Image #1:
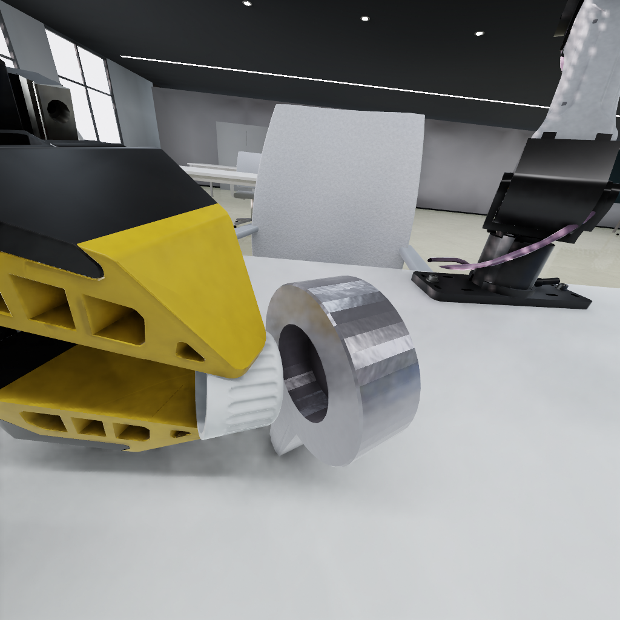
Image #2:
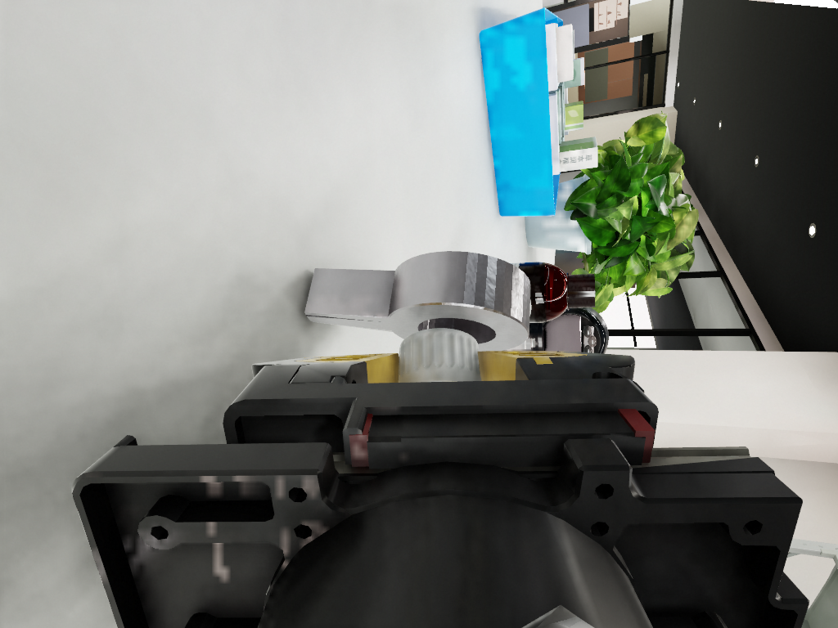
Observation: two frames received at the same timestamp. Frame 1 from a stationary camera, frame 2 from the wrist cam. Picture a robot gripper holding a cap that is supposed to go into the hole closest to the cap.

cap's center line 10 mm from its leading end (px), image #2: [439, 369]
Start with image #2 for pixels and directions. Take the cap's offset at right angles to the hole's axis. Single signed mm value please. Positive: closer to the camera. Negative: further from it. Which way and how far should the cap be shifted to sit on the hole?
-5.5
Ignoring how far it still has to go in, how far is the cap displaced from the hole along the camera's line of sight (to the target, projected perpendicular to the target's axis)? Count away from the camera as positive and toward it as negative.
-5.5 mm
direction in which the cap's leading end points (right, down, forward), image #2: [-0.01, -0.86, 0.50]
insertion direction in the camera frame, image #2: [0.12, -0.93, 0.36]
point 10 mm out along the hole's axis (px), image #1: [269, 382]
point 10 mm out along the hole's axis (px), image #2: [454, 356]
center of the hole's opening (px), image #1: [299, 372]
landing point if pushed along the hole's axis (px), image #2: [440, 325]
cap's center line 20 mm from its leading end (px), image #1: [200, 382]
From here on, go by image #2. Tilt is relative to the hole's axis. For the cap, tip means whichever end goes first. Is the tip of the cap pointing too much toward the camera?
No
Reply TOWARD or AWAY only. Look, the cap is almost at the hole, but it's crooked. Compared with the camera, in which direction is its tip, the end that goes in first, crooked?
AWAY
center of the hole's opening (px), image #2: [456, 332]
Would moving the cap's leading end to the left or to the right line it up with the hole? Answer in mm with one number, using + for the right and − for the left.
6.2
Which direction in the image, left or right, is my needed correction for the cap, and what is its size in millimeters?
Right, 6.2 mm
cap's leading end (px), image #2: [438, 344]
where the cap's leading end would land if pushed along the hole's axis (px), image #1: [288, 368]
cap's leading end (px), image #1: [267, 375]
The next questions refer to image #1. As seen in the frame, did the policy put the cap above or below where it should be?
Above
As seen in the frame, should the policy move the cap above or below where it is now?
Below
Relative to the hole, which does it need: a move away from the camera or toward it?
toward
